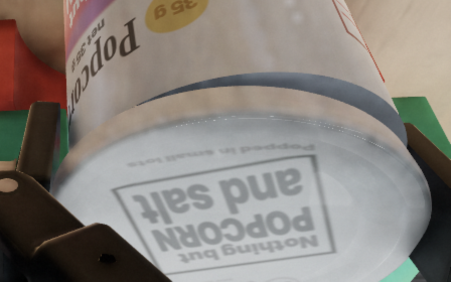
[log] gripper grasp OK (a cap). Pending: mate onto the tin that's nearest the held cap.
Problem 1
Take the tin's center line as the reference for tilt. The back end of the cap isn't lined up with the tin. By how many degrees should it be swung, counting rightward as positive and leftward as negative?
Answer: +4°

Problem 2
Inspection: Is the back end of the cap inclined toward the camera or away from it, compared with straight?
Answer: The back end is inclined 5° toward the camera.

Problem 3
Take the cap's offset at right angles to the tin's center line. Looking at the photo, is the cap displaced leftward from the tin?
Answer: Yes

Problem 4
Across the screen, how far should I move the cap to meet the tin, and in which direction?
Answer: 3.2 mm to the right

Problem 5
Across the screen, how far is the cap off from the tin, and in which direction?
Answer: 3.2 mm to the left
